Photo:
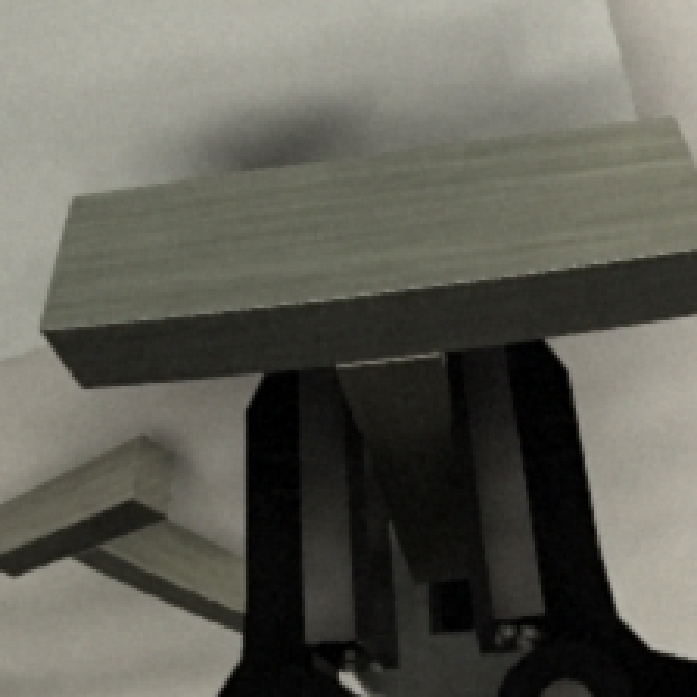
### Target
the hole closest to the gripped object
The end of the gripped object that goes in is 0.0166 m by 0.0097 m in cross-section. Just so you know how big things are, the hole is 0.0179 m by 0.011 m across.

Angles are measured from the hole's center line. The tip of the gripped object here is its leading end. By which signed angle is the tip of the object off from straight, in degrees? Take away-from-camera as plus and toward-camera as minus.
+4°
